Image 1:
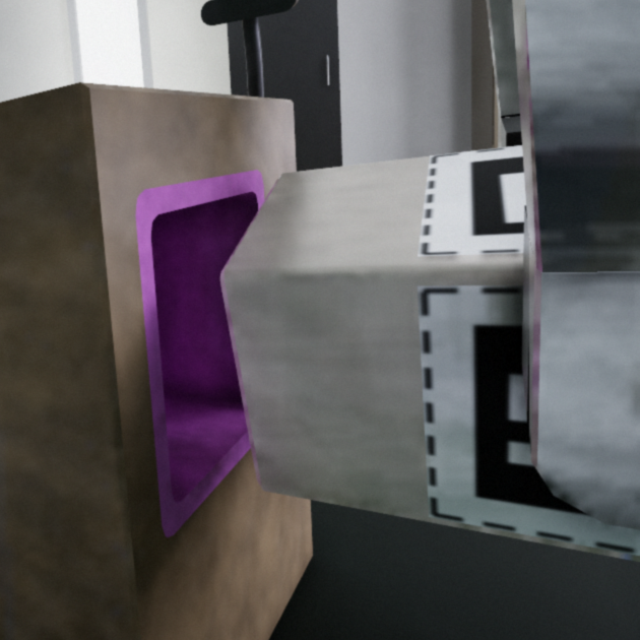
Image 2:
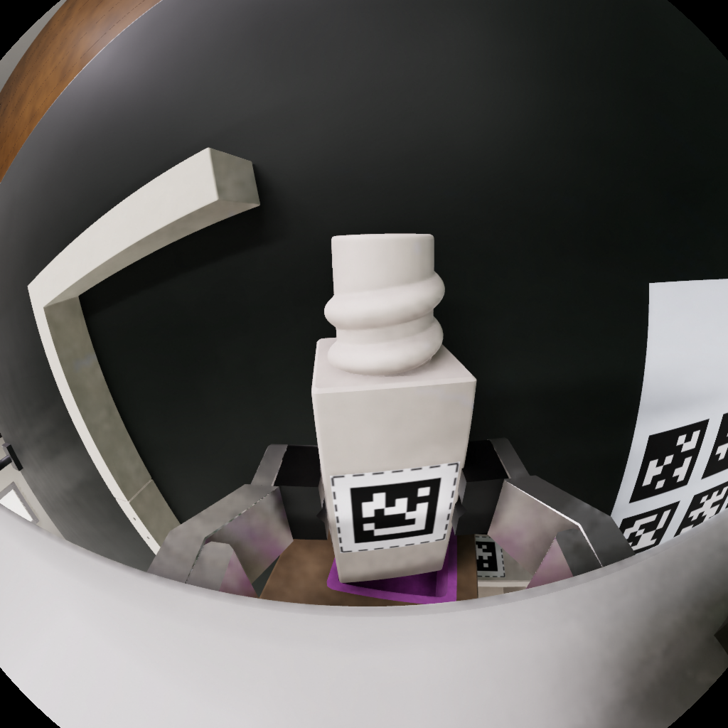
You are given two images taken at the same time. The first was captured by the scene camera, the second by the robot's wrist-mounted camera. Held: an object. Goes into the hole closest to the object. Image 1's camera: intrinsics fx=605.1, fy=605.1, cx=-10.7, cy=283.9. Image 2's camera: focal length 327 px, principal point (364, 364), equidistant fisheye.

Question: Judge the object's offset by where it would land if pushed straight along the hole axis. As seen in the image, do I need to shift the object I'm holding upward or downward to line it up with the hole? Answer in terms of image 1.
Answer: downward
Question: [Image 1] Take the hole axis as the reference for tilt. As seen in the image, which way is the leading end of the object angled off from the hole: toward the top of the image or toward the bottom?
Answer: bottom
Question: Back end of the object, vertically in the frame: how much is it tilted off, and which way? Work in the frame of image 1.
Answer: 2°, up
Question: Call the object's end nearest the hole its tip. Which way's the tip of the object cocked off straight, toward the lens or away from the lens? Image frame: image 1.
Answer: Toward
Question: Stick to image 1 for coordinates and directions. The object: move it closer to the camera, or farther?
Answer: Closer
